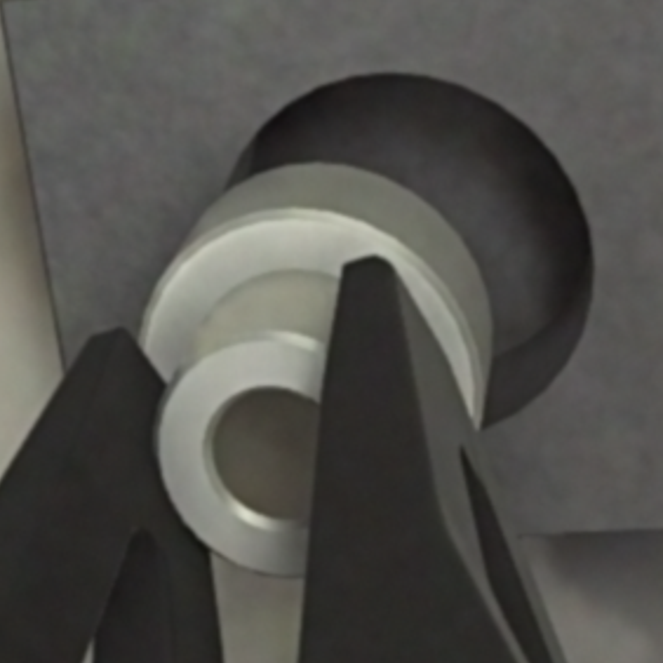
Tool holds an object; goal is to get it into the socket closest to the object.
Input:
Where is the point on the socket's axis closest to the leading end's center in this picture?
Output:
[398, 265]
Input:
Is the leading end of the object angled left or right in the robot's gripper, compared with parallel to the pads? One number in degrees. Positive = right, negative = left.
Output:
0
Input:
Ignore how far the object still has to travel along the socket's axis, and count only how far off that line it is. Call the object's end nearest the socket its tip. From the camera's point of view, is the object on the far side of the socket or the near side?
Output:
The far side
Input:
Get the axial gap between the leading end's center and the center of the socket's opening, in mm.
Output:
2.0
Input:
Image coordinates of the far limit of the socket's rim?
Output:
[343, 424]
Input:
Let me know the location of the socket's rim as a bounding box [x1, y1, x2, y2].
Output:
[216, 73, 593, 438]
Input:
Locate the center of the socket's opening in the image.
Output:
[400, 257]
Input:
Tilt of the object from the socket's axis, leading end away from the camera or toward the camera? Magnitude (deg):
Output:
0 deg
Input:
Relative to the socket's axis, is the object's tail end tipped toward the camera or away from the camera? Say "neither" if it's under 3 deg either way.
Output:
neither
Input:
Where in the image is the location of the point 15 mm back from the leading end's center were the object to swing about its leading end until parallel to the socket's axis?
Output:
[300, 395]
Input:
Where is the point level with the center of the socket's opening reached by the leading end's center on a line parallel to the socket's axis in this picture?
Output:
[331, 313]
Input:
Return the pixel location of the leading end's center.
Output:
[328, 322]
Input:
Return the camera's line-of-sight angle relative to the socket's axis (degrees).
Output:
22
